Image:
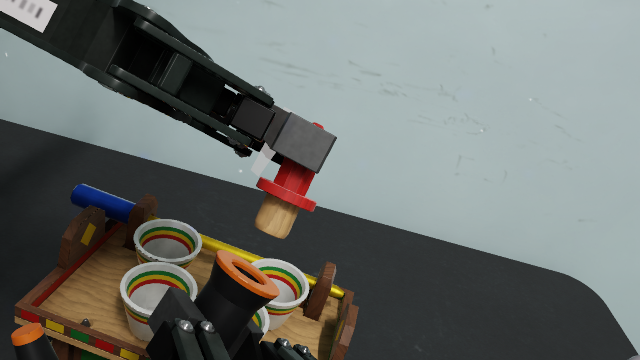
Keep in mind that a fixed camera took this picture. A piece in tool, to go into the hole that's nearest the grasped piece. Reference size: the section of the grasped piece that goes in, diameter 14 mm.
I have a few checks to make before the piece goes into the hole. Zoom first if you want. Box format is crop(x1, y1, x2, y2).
crop(190, 140, 370, 320)
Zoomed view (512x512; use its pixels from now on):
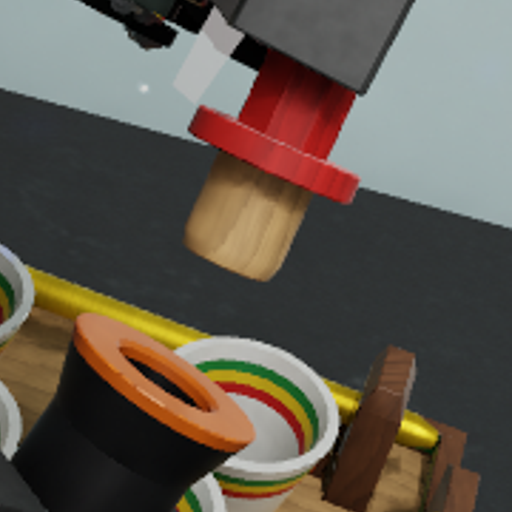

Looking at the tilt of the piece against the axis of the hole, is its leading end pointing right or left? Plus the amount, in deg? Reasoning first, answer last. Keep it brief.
Leading end at [225, 262]
20 mm back along its center line: [287, 127]
If it were straight, that would be at [310, 140]
The difference has a component of 26.7 px left
At about 7.46 px/mm, that's 26.7 / 7.46 = 3.6 mm
Its tail end leans asin(3.6 / 20) = 10° that way, so its leading end points right
So: 10° right

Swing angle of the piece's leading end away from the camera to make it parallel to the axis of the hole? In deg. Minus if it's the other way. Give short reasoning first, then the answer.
If it were straight, the piece would be seen about 82° from end-on
It's seen about 83° from end-on
Its tail end leans 83 - 82 = 1° away from the camera, so its leading end points towards the camera
So: 1

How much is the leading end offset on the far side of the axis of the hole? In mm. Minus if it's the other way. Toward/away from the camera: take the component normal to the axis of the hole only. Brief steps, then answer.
Leading end at [225, 262], hole at [167, 375]
Gap along the axis ≈ 15.0 mm
Pushed straight in, it lands at [161, 354]
Its miss has a component of 13.5 px away from the camera
Scale that way ≈ 1.71 px/mm
Offset = 13.5 / 1.71 = 7.9 mm
So: 7.9

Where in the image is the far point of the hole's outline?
[174, 364]

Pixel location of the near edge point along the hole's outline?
[160, 387]

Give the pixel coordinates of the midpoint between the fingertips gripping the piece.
[383, 57]

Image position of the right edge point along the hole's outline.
[215, 408]

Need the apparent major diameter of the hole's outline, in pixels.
115

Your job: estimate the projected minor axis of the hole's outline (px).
26

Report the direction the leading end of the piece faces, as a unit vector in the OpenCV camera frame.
[-0.42, 0.91, -0.01]

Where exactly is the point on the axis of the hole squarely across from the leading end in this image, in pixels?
[234, 280]
